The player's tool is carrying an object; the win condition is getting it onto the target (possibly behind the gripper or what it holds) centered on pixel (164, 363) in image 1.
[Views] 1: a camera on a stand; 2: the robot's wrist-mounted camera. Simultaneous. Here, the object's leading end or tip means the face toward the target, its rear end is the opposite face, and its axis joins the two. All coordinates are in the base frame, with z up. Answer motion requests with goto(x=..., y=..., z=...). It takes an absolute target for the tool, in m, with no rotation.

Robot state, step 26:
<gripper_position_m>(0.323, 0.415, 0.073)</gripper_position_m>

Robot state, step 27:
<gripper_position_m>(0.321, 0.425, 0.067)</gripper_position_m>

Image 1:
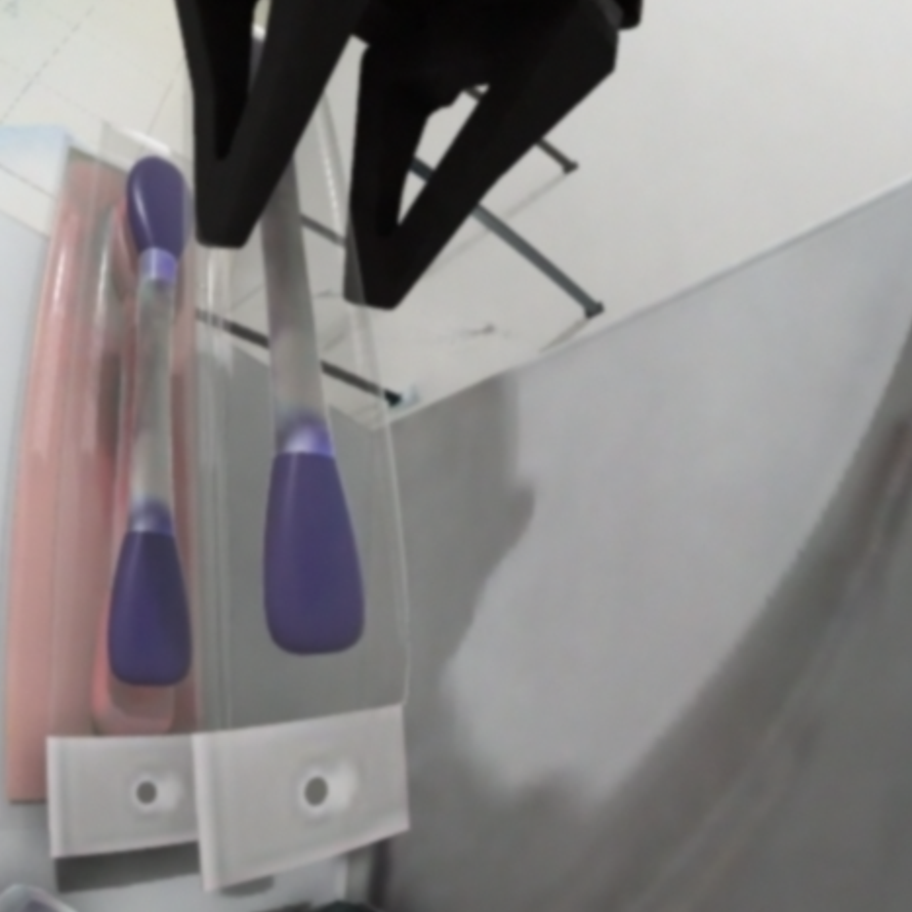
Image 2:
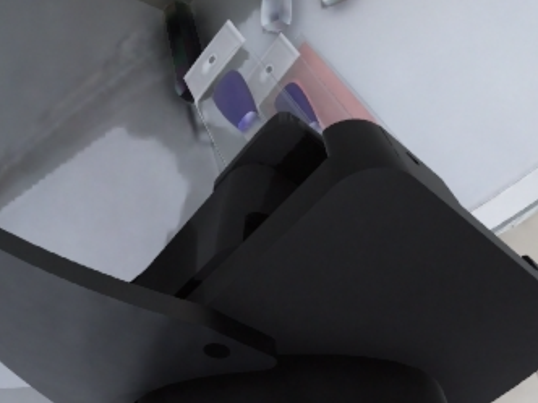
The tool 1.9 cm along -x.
goto(x=0.302, y=0.425, z=0.067)
